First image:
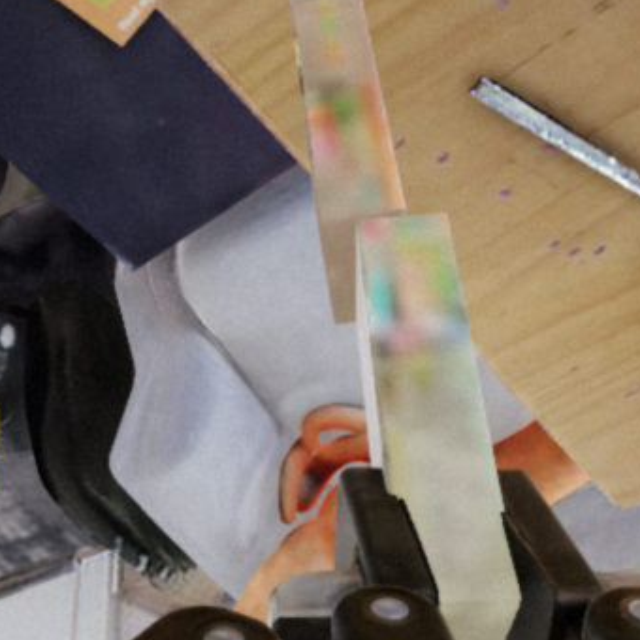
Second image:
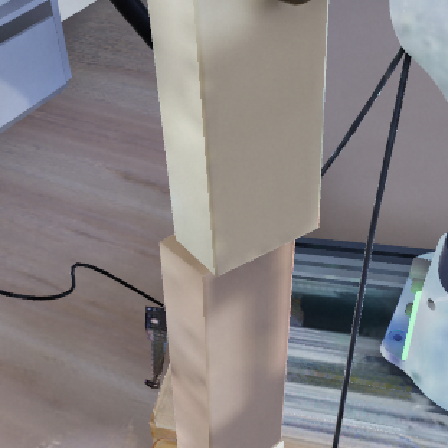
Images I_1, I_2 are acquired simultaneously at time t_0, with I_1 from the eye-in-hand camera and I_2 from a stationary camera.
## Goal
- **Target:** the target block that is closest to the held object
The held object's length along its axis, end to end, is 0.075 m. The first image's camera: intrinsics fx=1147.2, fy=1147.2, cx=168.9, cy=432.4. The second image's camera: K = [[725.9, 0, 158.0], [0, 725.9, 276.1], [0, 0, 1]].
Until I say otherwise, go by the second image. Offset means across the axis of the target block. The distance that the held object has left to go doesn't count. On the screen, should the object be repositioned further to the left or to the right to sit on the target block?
It should be repositioned further to the left.

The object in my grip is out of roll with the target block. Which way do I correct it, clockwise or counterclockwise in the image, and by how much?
Counterclockwise, by 5.9°.

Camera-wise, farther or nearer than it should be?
Nearer

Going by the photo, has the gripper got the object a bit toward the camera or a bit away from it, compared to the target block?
A bit toward the camera, 4 mm.

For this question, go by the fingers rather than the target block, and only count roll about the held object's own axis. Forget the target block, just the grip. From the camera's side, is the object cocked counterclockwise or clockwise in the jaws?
counterclockwise

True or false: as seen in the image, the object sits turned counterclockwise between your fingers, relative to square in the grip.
True

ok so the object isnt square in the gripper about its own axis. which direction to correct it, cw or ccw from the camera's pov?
cw
